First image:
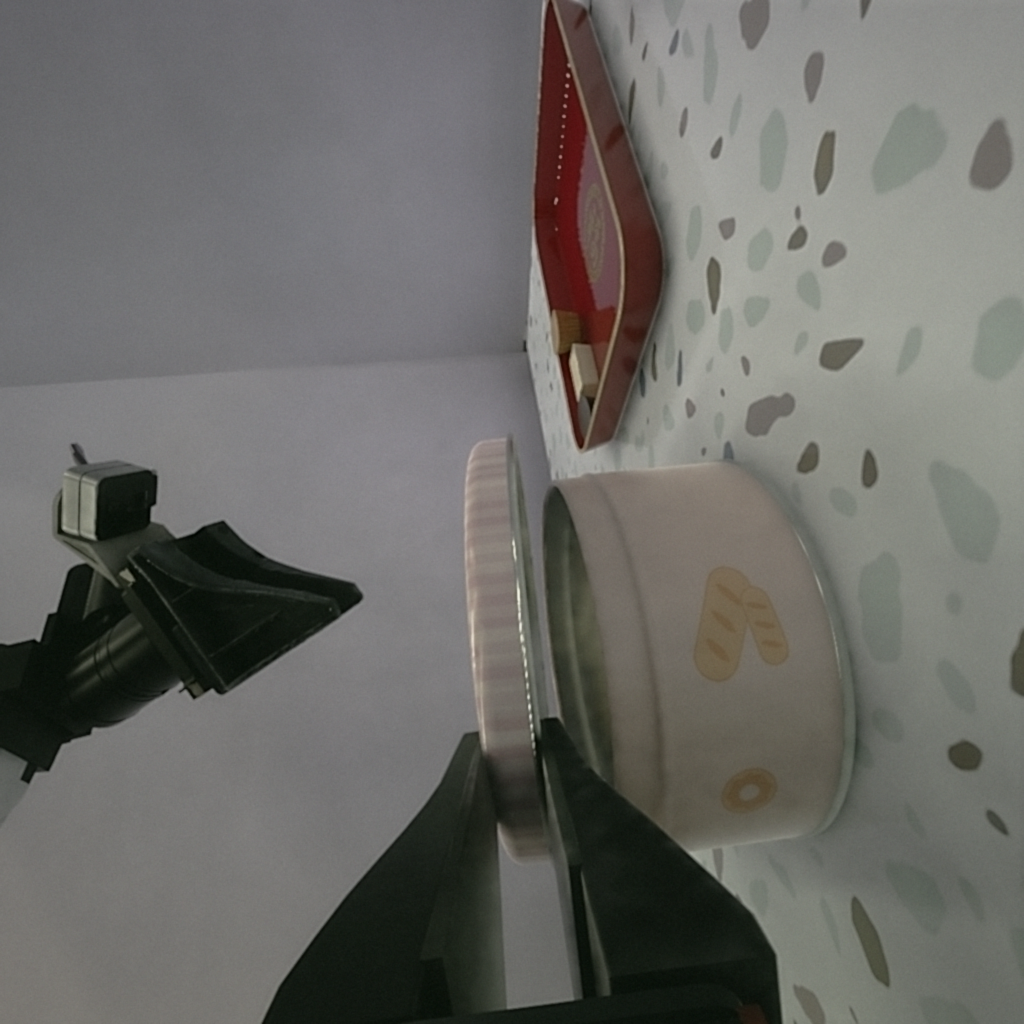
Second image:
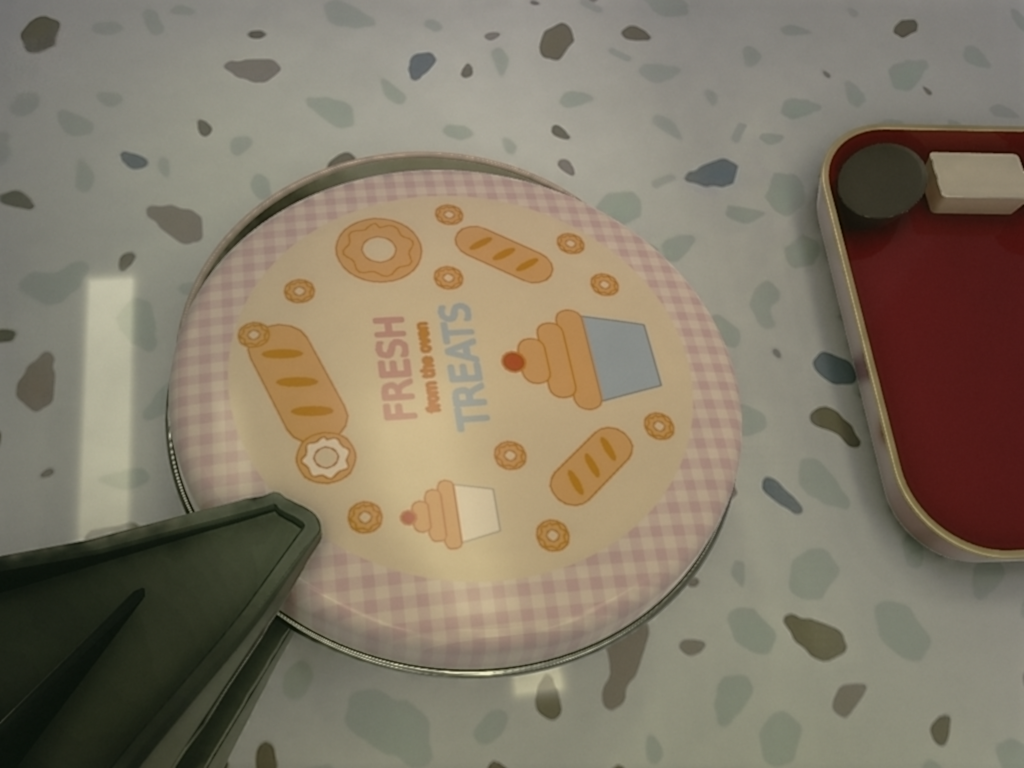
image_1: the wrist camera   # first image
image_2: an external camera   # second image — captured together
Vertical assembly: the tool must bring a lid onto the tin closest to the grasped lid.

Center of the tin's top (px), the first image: [568, 656]
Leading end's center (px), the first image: [537, 633]
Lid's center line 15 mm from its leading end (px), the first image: [494, 637]
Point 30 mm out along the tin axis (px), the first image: [489, 665]
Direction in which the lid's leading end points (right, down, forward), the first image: [0.99, -0.11, -0.05]
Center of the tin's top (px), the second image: [434, 349]
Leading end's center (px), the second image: [460, 403]
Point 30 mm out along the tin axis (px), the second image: [440, 287]
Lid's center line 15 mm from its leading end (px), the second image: [466, 368]
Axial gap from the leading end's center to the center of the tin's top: 12.5 mm
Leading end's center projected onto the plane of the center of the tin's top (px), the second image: [457, 425]
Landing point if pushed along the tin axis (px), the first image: [573, 629]
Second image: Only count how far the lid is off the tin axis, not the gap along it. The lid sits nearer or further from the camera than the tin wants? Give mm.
Nearer, 21.4 mm.
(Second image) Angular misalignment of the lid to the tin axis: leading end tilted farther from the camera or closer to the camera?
Closer
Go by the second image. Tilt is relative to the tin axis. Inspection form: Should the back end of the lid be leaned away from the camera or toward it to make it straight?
The back end should be leaned 7° toward the camera.
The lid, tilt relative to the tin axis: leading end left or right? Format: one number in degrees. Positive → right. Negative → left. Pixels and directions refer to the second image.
-1
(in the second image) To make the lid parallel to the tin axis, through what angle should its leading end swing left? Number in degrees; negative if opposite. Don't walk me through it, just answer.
-1
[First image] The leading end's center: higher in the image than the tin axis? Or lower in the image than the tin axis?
Higher
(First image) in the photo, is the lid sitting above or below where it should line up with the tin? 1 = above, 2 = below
1
